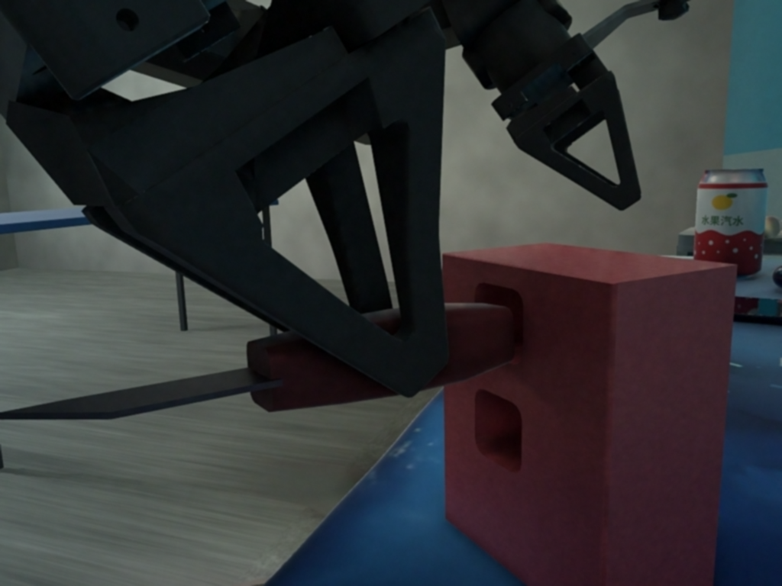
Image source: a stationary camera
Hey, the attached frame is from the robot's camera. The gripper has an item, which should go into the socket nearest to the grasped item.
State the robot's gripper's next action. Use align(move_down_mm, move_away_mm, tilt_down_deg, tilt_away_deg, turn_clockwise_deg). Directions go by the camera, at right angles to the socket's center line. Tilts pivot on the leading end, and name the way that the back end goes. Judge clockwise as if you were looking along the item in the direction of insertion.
align(-2.6, 1.6, 0, 3, 4)
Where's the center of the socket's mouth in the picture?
(497, 322)
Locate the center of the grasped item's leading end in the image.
(494, 332)
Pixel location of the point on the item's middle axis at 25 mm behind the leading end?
(420, 345)
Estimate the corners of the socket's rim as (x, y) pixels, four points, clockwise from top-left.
(474, 280), (523, 291), (522, 367), (474, 349)
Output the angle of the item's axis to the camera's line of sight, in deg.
50
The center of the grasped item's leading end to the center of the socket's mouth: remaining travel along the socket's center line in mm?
3.0 mm
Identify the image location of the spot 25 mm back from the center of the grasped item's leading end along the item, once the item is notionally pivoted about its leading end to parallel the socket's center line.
(418, 345)
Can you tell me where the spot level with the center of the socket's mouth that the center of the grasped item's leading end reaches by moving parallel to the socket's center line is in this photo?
(502, 330)
